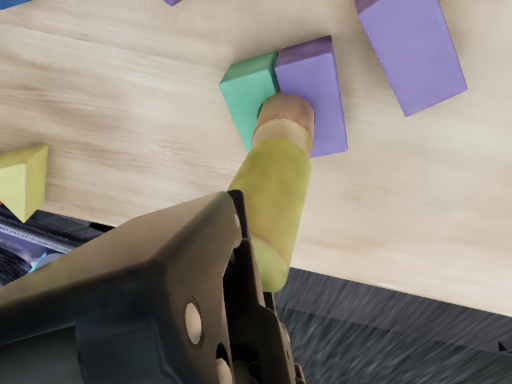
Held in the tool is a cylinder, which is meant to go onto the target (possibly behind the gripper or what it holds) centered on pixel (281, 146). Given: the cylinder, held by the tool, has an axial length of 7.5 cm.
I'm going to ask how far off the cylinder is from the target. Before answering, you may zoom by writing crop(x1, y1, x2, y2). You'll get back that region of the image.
crop(190, 60, 390, 260)
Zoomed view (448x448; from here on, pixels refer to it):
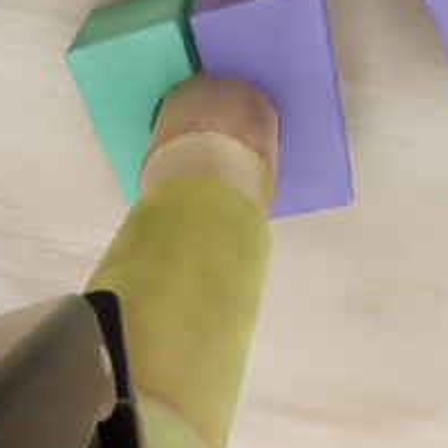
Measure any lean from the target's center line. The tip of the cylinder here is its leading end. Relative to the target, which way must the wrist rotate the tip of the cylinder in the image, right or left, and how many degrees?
Left, 7 degrees
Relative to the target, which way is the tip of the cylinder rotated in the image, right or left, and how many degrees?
Right, 7 degrees
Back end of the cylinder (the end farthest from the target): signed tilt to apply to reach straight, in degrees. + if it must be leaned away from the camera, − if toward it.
4°
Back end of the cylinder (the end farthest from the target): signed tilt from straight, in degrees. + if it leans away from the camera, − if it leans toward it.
-4°
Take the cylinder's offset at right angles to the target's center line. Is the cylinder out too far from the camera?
No
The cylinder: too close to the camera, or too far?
Too close
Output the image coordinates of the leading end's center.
(198, 240)
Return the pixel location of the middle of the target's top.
(204, 193)
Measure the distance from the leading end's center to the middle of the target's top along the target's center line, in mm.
24.7
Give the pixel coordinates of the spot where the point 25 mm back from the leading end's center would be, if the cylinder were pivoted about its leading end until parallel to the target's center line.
(186, 304)
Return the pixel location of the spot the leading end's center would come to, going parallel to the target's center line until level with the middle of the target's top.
(208, 188)
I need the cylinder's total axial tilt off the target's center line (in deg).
7
